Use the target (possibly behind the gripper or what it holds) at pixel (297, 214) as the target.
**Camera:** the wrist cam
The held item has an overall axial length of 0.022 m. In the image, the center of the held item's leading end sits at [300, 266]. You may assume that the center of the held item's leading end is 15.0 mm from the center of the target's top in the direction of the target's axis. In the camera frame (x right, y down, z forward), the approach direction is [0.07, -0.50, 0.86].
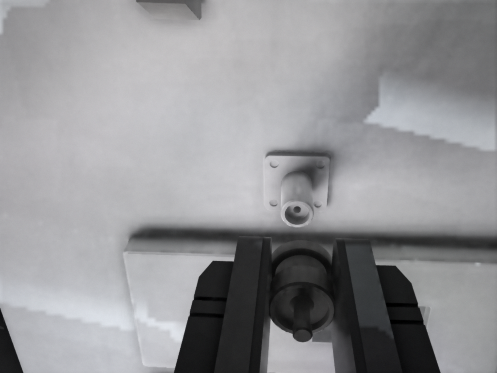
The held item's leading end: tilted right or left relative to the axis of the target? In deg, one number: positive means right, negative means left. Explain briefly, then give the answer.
Leading end at [300, 266]
20 mm back along its center line: [302, 328]
If it were straight, that would be at [302, 333]
The difference has a component of 0.2 px left
At about 5.24 px/mm, that's 0.2 / 5.24 = 0.0 mm
Its rear end leans asin(0.0 / 20) = 0° that way
Answer: 0
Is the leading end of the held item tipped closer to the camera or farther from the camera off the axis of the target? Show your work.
If it were straight, the held item would be seen about 39° from end-on
It's seen about 35° from end-on
Its rear end leans 39 - 35 = 4° closer to the camera, so its leading end points farther from the camera
Answer: farther
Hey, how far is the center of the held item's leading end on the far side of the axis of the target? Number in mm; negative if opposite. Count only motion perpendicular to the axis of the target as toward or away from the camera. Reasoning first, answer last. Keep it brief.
Leading end at [300, 266], target at [297, 214]
Gap along the axis ≈ 15.0 mm
Pushed straight on, it lands at [299, 228]
Its miss has a component of 14.2 px farther from the camera
Scale that way ≈ 3.3 px/mm
Offset = 14.2 / 3.3 = 4.3 mm
Answer: 4.3
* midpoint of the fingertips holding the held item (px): [302, 294]
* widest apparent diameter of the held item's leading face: 65 px
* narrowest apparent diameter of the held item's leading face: 54 px
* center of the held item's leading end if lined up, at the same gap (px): [298, 251]
